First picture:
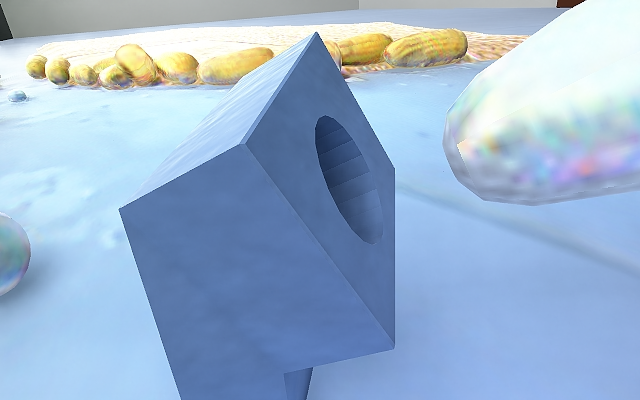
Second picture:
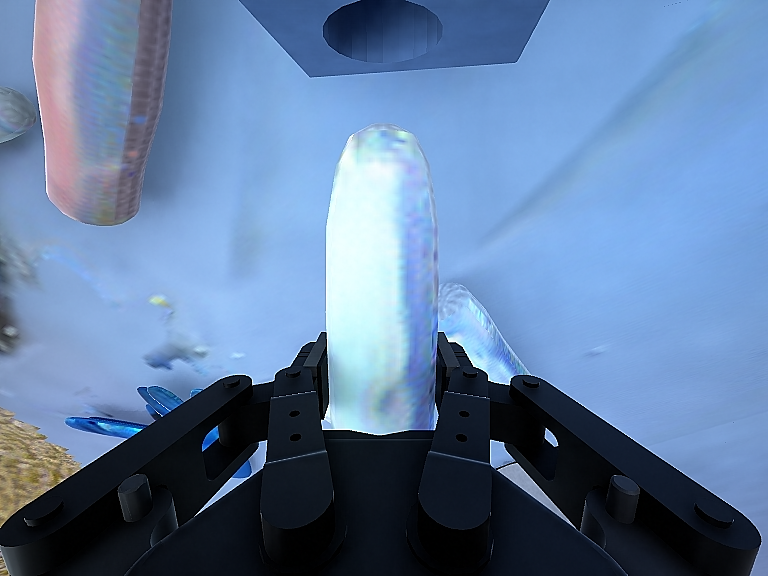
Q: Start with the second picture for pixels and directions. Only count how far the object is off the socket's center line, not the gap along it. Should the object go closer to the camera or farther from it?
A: Closer
